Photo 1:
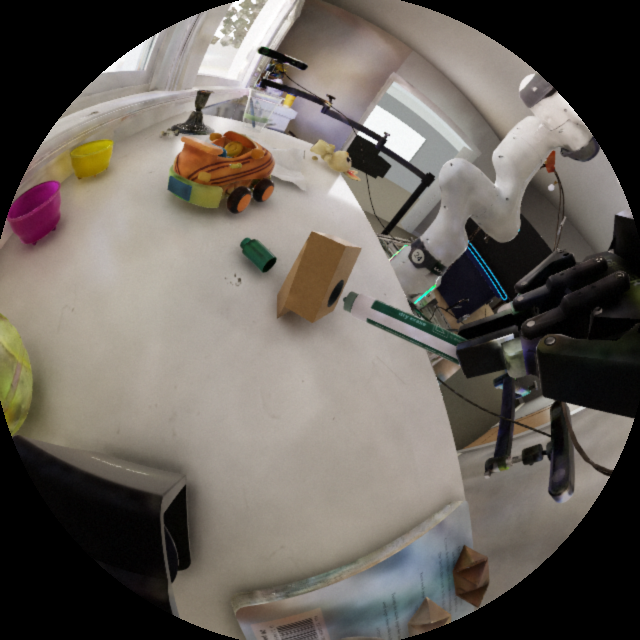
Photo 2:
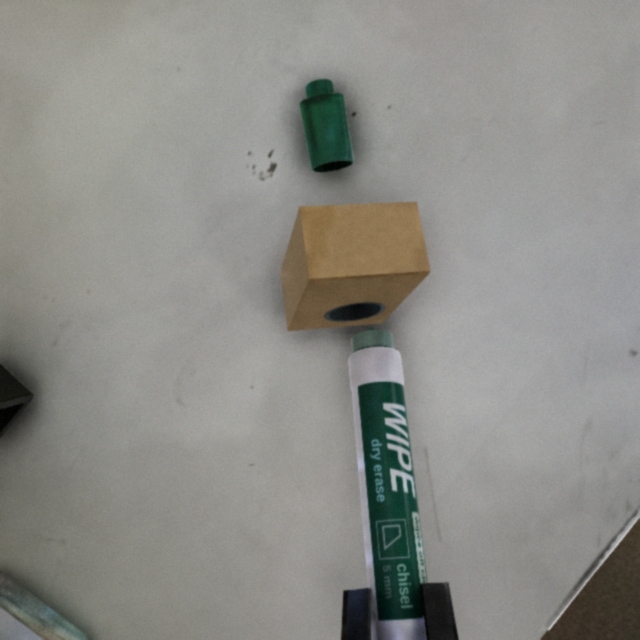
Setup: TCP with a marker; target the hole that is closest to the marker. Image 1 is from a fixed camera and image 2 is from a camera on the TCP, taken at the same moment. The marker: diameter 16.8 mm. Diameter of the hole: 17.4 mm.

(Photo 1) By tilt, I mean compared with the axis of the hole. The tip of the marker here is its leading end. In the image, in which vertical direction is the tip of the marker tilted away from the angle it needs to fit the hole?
Down
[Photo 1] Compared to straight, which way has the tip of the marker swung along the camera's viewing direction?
Away from the camera
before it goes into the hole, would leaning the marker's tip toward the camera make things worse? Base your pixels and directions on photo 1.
no
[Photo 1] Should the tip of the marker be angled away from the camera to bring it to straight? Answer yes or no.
no
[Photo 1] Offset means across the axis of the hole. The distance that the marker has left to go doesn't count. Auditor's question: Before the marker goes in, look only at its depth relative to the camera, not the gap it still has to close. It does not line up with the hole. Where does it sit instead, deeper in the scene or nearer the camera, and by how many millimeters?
Deeper in the scene, 6 mm
